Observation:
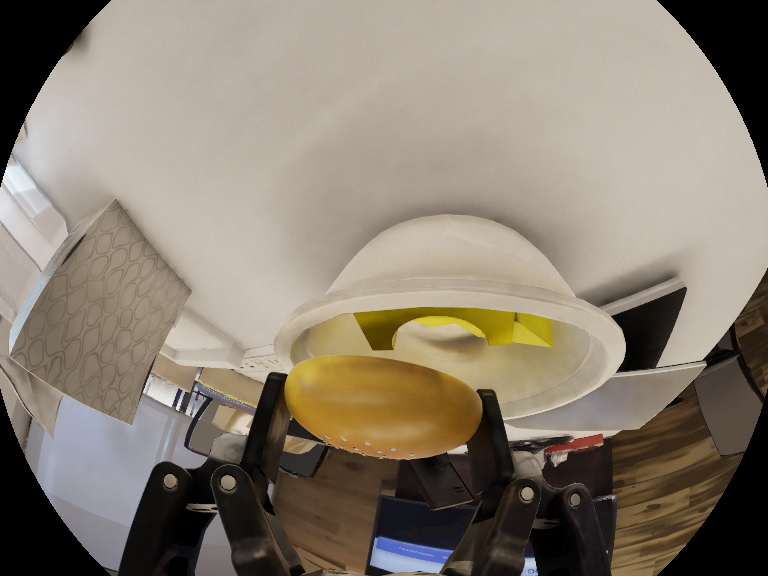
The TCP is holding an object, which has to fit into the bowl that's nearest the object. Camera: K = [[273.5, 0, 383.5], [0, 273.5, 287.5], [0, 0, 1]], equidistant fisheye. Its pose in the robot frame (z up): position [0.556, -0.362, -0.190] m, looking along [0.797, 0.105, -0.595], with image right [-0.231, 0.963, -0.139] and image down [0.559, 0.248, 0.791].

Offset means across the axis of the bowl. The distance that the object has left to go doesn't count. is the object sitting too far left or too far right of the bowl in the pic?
too far left
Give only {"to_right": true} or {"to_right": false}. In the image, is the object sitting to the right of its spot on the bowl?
{"to_right": false}
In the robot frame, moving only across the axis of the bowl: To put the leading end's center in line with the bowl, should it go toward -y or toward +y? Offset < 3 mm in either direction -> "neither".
+y
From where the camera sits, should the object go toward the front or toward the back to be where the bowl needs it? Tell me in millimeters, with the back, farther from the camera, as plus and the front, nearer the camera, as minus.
+18 mm
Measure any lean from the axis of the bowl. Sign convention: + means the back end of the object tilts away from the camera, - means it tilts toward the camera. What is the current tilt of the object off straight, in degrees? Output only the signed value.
-6.2
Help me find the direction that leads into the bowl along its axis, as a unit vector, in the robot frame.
[0.00, 0.00, -1.00]
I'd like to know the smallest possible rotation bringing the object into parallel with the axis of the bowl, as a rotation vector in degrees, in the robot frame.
[-2, 6, 0]
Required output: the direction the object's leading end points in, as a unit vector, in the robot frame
[0.10, 0.04, -0.99]
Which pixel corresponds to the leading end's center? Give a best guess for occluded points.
(383, 400)
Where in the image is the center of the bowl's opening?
(447, 392)
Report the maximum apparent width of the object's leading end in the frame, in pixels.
193 px
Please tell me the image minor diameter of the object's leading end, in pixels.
69 px
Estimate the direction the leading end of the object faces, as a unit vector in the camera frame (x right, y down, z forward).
[0.16, -0.72, 0.68]
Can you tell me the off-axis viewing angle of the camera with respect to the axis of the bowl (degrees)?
74.0°
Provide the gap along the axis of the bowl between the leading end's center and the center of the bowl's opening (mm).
11 mm
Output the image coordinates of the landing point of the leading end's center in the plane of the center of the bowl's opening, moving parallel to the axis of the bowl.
(386, 375)
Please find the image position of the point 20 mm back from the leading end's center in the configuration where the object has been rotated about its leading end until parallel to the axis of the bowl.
(375, 451)
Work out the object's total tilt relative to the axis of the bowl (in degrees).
6.2°
